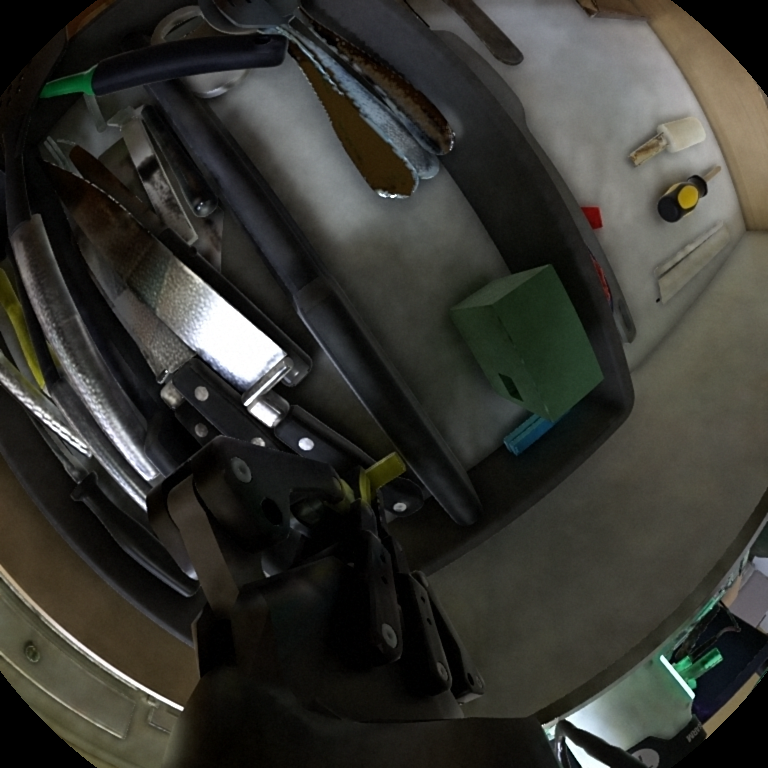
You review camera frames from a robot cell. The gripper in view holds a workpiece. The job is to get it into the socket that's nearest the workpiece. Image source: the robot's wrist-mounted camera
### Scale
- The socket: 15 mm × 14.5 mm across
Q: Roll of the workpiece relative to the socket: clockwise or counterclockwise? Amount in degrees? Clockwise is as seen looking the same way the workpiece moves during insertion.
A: counterclockwise, 14°
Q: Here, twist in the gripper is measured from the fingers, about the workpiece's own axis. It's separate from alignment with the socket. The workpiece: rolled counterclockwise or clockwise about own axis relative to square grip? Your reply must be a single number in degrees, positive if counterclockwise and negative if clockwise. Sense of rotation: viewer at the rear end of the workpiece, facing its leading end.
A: +15
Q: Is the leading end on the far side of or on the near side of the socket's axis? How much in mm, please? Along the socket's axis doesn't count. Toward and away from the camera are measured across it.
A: far side, 3 mm
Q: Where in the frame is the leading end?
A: (400, 460)
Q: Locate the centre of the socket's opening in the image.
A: (510, 387)
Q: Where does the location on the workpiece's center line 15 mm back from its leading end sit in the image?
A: (374, 476)
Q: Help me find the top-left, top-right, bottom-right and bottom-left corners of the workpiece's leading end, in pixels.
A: (395, 450), (406, 466), (406, 470), (395, 454)
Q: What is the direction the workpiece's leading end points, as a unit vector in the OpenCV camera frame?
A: [0.83, -0.56, -0.03]
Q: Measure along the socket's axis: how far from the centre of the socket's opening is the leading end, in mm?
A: 63 mm
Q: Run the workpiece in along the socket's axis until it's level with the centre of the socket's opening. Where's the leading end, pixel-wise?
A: (507, 385)
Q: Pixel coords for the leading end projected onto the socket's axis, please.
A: (402, 463)
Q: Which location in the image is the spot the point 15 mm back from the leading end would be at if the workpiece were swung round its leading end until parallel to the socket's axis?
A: (375, 477)
